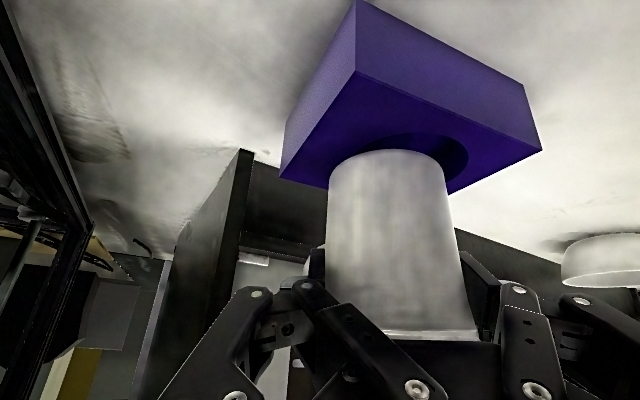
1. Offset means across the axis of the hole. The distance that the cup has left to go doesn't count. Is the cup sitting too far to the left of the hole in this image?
Yes

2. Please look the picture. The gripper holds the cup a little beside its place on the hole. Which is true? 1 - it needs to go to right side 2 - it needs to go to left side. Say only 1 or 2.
1

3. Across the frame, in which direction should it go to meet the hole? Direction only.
right

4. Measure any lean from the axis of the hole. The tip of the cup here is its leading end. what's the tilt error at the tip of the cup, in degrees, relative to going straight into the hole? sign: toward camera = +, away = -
+2°

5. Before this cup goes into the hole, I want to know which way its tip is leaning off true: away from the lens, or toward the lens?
Toward the lens

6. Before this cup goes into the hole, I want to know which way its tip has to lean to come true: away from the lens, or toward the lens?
Away from the lens
